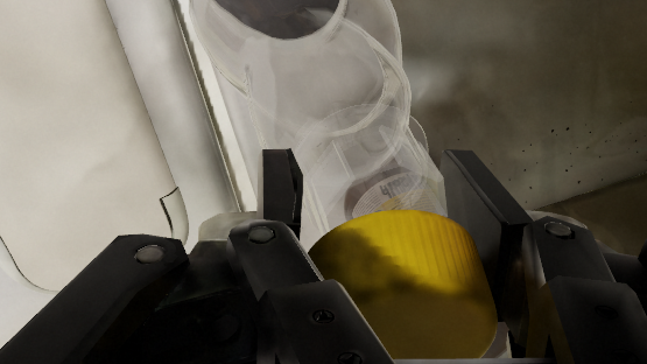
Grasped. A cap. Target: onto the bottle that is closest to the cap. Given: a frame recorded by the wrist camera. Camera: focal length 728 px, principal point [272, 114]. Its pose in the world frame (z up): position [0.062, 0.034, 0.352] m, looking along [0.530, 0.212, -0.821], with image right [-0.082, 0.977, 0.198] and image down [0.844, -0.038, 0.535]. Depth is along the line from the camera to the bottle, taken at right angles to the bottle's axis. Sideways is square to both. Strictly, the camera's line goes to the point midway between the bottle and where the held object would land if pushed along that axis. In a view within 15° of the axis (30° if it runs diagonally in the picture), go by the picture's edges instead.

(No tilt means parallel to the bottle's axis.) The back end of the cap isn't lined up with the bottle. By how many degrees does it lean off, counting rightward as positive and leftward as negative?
-11°
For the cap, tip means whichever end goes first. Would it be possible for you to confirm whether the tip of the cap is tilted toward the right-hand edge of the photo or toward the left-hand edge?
It is tilted toward the right-hand edge.
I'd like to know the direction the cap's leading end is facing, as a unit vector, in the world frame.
[-0.13, 0.14, -0.98]
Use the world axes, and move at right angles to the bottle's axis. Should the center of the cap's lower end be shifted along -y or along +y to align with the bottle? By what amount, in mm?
+y, 3.9 mm
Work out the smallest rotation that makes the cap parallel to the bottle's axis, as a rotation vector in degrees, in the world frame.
[-8, -7, 0]
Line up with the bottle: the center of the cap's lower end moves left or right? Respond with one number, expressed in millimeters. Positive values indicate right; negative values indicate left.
4.0
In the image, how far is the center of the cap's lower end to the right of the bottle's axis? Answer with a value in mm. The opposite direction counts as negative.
-4.0
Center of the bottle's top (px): [385, 216]
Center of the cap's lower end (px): [388, 268]
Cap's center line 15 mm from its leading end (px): [402, 334]
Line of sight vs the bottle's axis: 46°
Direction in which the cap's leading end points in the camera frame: [-0.05, -0.64, 0.77]
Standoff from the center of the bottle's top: 14.0 mm
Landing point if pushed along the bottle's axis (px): [366, 221]
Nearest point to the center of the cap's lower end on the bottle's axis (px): [408, 262]
